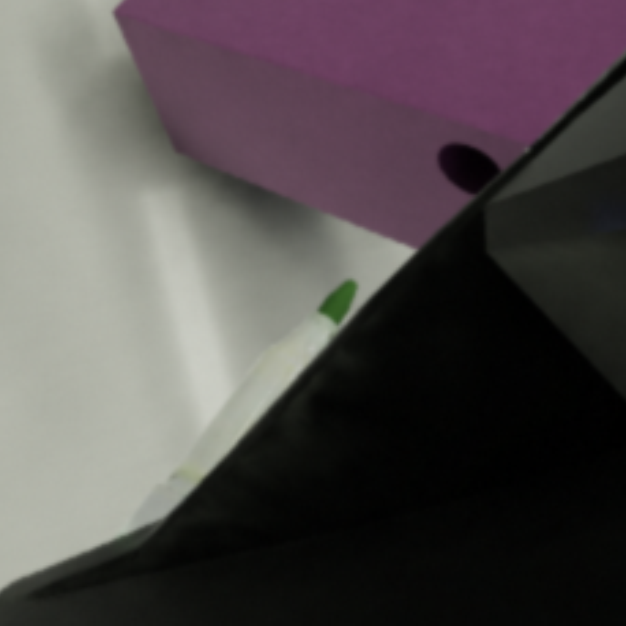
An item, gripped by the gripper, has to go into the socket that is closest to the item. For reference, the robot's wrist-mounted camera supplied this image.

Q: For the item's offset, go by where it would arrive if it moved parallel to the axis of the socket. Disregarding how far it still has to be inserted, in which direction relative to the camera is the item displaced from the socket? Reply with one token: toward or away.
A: toward
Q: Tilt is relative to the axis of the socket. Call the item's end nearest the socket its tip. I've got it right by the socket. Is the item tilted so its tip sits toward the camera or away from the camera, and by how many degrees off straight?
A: Tip away from the camera, 4°
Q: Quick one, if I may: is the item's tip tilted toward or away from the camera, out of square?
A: Away
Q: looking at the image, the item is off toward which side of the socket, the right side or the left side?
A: the left side
